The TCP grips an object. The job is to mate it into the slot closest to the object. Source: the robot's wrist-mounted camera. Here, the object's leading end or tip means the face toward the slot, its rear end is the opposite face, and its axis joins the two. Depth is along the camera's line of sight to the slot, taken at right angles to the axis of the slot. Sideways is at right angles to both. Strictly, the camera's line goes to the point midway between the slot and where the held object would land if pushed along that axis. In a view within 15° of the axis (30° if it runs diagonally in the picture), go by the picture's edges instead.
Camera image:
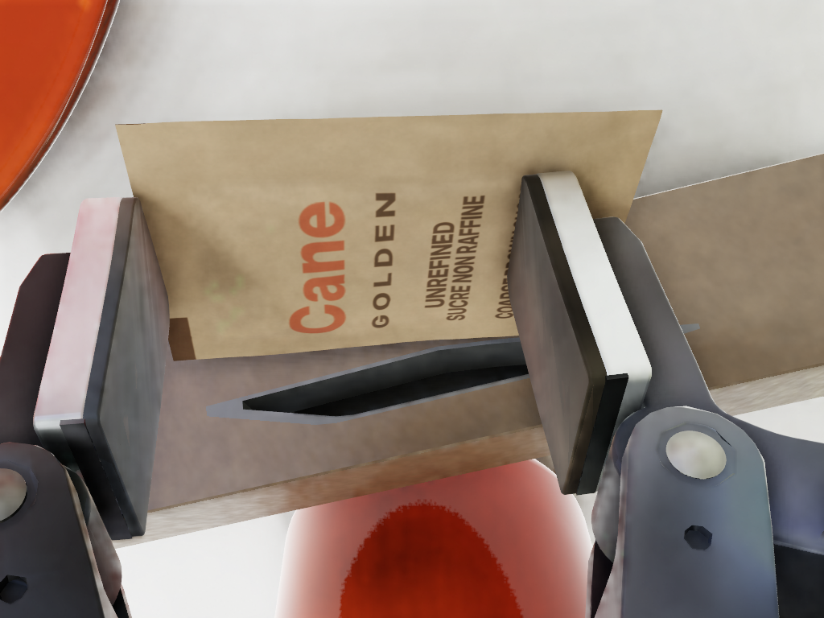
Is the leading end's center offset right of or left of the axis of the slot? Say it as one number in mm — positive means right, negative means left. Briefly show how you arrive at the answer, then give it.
Leading end at (387, 344), slot at (445, 370)
Gap along the axis ≈ 12.4 mm
Pushed straight in, it lands at (402, 371)
Its miss has a component of 38.5 px left
Scale that way ≈ 6.05 px/mm
Offset = 38.5 / 6.05 = 6.4 mm
So: -6.4
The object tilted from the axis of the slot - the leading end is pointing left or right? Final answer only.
left
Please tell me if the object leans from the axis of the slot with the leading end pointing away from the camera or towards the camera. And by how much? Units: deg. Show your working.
Leading end at (387, 344)
30 mm back along its center line: (395, 196)
If it were straight, that would be at (337, 254)
The difference has a component of 35.7 px away from the camera
At about 6.81 px/mm, that's 35.7 / 6.81 = 5.2 mm
Its rear end leans asin(5.2 / 30) = 10° that way, so its leading end points towards the camera
So: towards, 10 degrees
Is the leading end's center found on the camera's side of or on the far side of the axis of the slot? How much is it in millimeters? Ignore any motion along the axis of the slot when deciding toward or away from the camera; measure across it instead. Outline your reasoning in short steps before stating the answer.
Leading end at (387, 344), slot at (445, 370)
Gap along the axis ≈ 12.4 mm
Pushed straight in, it lands at (402, 371)
Its miss has a component of 17.4 px away from the camera
Scale that way ≈ 5.62 px/mm
Offset = 17.4 / 5.62 = 3.1 mm
So: far side, 3.1 mm
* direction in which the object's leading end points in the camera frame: [-0.05, 0.66, 0.75]
